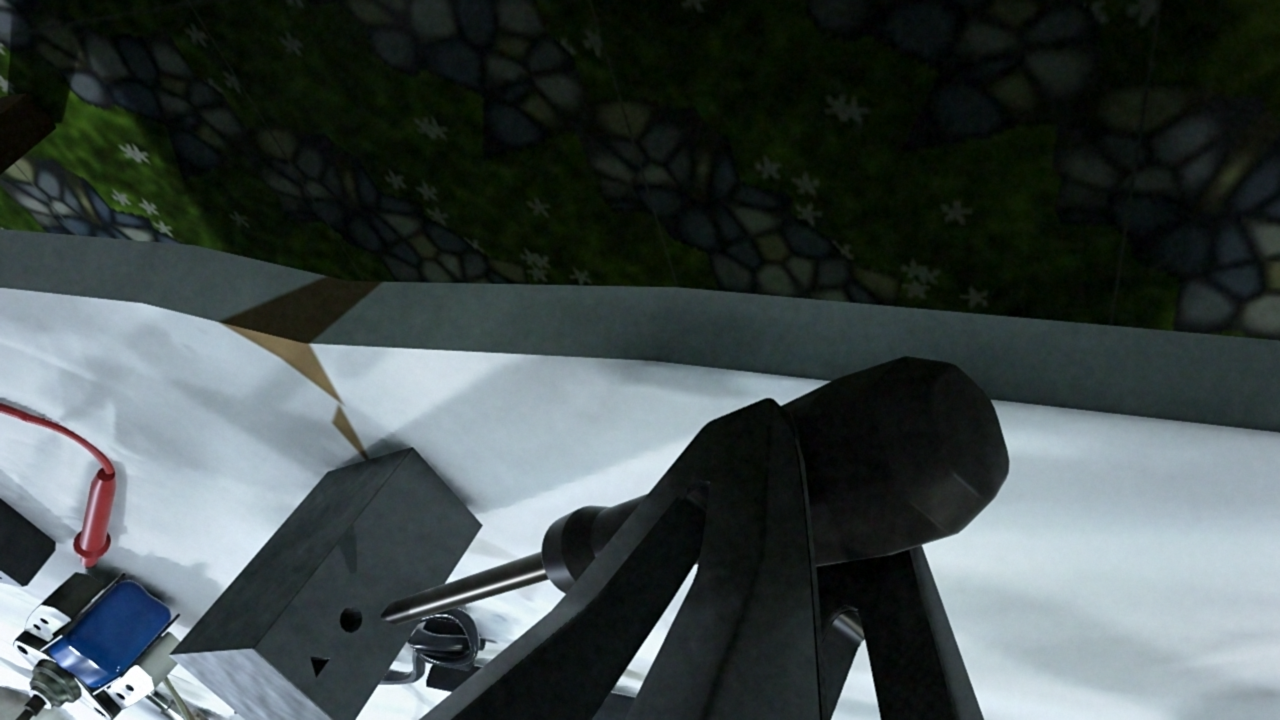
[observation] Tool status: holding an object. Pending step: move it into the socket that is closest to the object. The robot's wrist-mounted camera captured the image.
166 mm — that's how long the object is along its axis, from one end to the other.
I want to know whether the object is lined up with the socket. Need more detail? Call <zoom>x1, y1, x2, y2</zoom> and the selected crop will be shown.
<zoom>330, 540, 480, 690</zoom>
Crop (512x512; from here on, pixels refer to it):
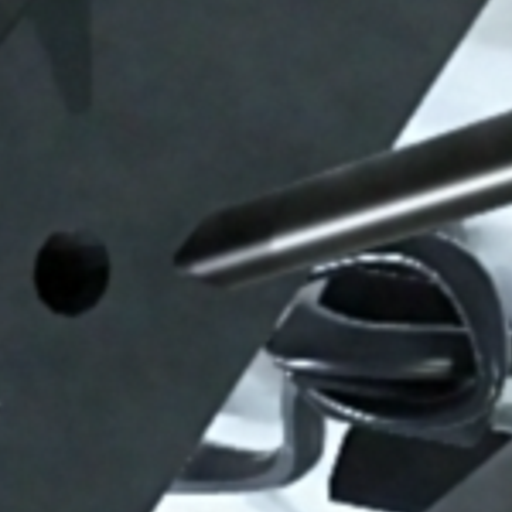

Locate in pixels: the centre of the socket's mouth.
(72, 271)

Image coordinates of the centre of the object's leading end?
(185, 261)

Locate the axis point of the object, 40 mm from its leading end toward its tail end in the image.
(461, 172)

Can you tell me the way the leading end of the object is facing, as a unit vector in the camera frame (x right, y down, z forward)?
[-0.64, 0.34, 0.69]

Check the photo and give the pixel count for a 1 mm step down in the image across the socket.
13.8

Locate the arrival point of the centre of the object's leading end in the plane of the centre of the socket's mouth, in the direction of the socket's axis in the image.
(99, 270)

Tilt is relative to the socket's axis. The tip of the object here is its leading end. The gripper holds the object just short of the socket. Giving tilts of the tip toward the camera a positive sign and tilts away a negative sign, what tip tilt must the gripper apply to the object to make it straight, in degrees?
+9°

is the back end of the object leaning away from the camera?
no

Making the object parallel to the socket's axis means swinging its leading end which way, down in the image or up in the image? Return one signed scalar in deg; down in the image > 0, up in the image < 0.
-5

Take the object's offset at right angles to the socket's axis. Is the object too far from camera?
Yes

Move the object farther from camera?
No

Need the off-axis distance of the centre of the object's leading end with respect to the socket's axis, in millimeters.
2.4 mm

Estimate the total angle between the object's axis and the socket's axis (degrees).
10 deg
